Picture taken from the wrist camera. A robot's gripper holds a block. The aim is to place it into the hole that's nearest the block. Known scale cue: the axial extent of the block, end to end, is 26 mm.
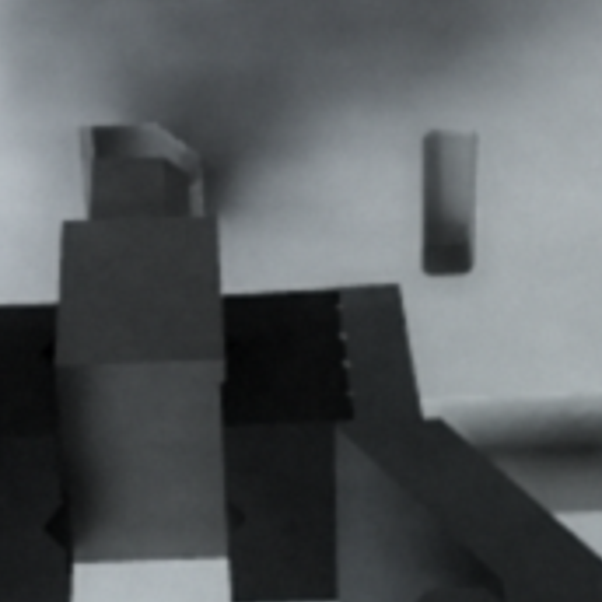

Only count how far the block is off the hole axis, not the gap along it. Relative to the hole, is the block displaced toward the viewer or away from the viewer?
Toward the viewer
